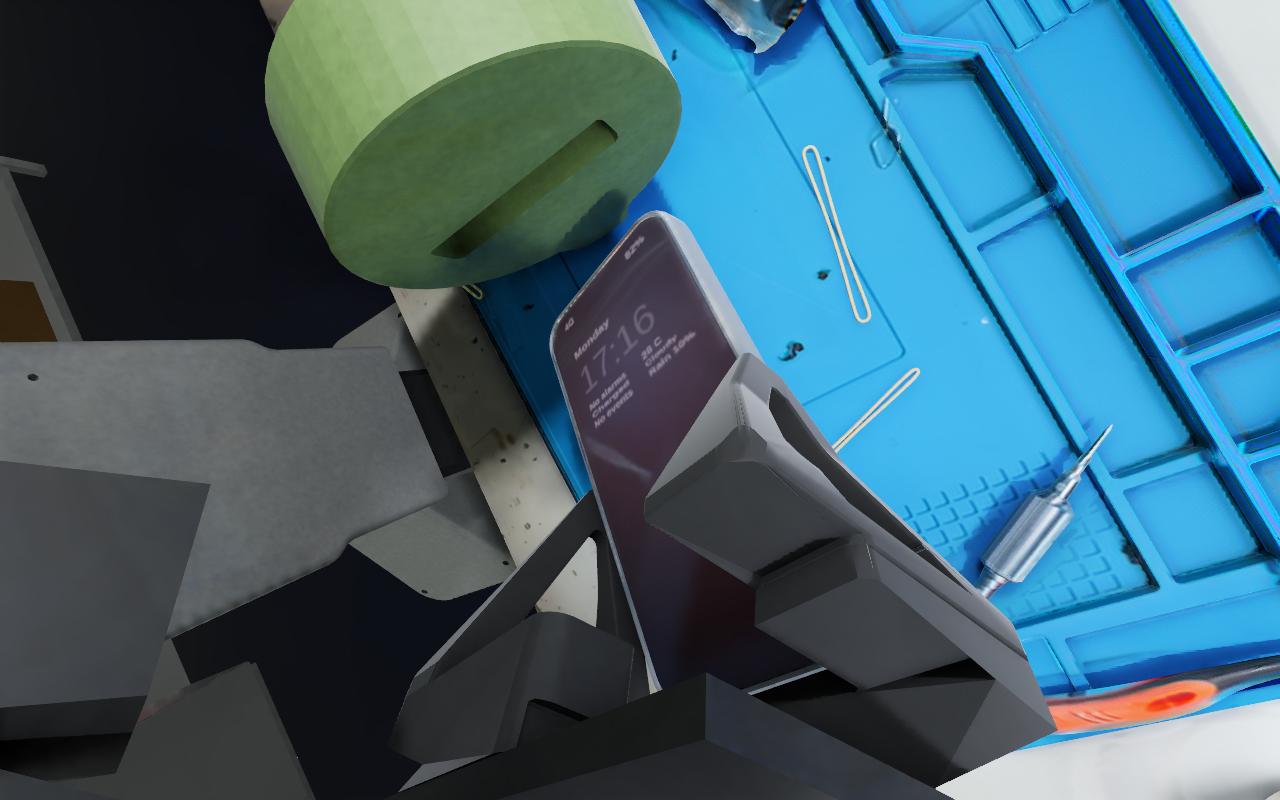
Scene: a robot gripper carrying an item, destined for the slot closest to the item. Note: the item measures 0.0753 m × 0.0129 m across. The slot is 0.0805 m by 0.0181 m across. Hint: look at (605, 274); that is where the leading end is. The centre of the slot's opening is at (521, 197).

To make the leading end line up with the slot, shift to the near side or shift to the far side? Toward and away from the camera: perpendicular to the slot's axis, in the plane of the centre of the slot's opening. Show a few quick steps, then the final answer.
Leading end at (605, 274), slot at (521, 197)
Gap along the axis ≈ 34.3 mm
Pushed straight in, it lands at (566, 197)
Its miss has a component of 20.6 px to the far side
Scale that way ≈ 1.28 px/mm
Offset = 20.6 / 1.28 = 16.1 mm
Answer: near side

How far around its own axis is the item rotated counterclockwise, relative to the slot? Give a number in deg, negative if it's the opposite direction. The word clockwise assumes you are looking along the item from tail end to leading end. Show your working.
Across its leading end, its midline runs from (562, 325) to (655, 214)
Matched to the slot, that would run from (547, 319) to (669, 225)
So it's rolled about 16° counterclockwise
Answer: +16

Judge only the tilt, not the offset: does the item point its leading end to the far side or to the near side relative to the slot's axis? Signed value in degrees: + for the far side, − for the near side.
+26

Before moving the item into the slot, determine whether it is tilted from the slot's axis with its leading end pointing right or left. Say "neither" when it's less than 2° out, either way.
right

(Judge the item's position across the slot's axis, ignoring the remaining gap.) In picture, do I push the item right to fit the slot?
No

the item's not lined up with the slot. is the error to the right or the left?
to the right
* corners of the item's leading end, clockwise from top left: (643, 208), (667, 221), (574, 328), (550, 322)
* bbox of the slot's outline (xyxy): [428, 117, 621, 260]
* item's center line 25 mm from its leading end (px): (625, 322)
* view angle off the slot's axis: 63°
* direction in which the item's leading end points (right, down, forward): [-0.32, -0.82, 0.48]
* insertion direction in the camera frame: [-0.45, -0.89, 0.05]
